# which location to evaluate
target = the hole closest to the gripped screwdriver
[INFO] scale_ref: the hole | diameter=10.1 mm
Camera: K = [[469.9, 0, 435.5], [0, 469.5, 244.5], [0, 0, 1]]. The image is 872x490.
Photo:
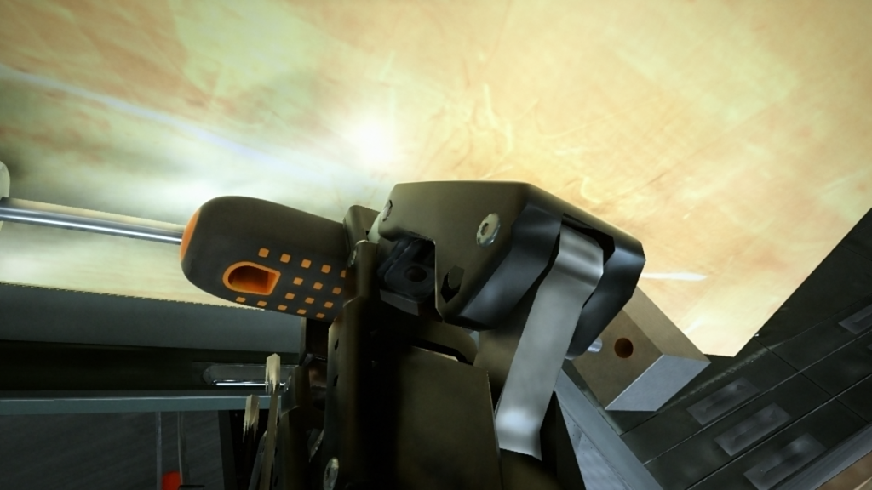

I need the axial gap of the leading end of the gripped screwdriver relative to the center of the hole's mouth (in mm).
20.7 mm

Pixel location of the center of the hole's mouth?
(623, 348)

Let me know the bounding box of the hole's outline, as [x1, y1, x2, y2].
[614, 338, 633, 358]

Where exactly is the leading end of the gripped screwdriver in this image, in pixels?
(596, 344)

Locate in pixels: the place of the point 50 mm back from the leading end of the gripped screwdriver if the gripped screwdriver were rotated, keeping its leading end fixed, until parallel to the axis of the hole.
(526, 333)

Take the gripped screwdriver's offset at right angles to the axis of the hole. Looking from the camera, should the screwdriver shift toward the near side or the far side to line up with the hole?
Near side

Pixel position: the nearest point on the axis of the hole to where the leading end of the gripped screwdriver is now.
(600, 344)

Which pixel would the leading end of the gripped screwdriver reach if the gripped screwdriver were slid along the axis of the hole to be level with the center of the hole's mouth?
(619, 348)

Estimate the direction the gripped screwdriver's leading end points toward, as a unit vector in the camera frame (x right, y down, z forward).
[0.82, 0.28, 0.49]

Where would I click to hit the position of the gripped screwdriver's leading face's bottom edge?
(594, 352)

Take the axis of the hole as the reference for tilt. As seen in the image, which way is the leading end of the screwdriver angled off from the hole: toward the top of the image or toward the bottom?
bottom

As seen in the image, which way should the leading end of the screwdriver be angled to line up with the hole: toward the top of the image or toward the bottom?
top

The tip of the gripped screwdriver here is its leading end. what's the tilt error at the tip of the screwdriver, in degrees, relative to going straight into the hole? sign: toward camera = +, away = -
+6°

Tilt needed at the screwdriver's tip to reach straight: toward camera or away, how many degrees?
Away, 6°

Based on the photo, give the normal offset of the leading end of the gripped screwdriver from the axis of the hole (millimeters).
2.1 mm
